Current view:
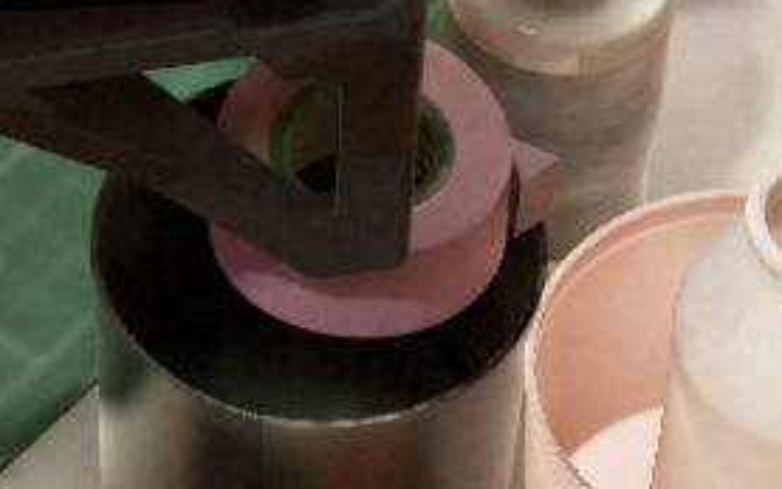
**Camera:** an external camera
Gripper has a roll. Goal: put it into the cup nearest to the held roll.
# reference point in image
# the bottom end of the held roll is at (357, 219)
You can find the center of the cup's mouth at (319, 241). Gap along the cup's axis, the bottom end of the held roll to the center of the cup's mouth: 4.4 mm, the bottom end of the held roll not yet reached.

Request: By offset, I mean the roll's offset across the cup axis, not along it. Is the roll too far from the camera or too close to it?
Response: Too far from the camera, by 0.8 mm.

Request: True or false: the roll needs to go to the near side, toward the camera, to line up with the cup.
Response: True

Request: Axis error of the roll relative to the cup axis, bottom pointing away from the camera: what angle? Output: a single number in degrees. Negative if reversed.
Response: 1

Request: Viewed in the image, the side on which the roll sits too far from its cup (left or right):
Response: Right

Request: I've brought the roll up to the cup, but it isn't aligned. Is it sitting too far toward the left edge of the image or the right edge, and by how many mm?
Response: The right edge, 5.1 mm

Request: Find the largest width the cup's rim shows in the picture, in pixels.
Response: 442 px

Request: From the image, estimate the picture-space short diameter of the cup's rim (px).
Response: 345 px

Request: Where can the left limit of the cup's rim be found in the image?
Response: (97, 227)

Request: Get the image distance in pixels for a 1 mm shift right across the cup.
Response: 7.1

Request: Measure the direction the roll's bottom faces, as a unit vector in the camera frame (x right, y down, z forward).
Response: [-0.07, 0.61, 0.79]

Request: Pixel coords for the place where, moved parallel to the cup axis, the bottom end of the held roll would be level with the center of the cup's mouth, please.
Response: (355, 239)
